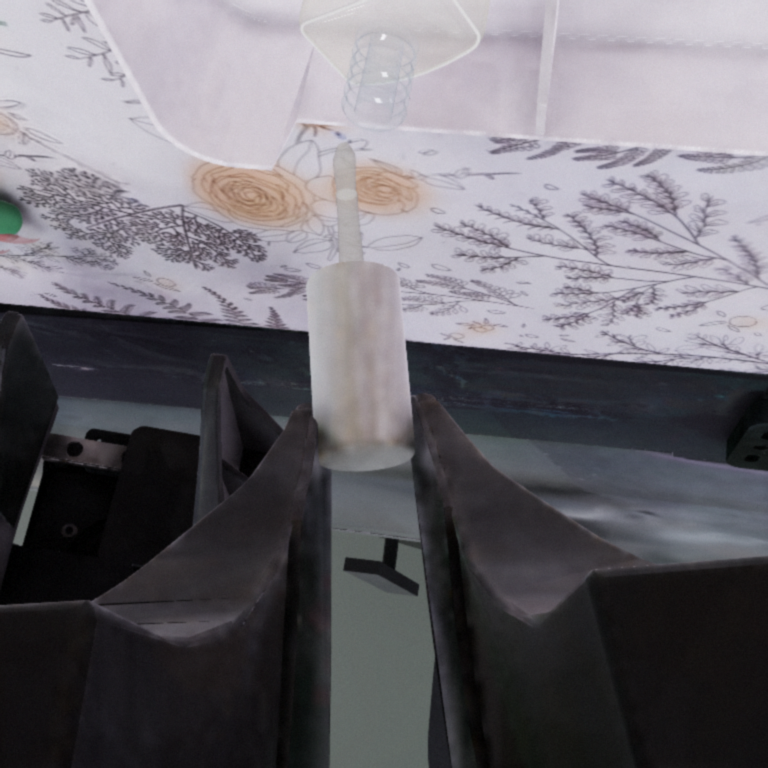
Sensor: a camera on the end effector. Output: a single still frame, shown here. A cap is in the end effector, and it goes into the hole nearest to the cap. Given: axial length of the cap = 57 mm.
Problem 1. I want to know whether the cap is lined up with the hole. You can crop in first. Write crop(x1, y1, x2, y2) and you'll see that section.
crop(230, 60, 500, 330)
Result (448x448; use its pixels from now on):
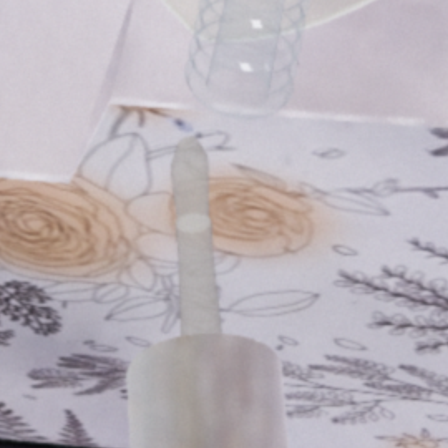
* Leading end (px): (187, 142)
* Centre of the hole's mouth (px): (237, 89)
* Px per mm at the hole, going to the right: 9.6
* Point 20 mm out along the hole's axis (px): (204, 255)
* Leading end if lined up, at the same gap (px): (230, 124)
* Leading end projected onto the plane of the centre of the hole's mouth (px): (194, 108)
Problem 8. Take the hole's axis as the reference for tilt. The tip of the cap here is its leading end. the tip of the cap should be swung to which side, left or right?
right
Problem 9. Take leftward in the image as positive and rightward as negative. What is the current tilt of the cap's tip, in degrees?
13°
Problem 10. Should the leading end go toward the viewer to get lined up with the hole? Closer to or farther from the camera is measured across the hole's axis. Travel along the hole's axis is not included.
Yes
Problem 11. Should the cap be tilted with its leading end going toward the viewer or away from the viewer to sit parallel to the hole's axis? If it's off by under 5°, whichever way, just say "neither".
neither
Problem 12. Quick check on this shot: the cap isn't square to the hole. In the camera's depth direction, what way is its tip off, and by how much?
Away from the camera, 3°
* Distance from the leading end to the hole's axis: 6 mm
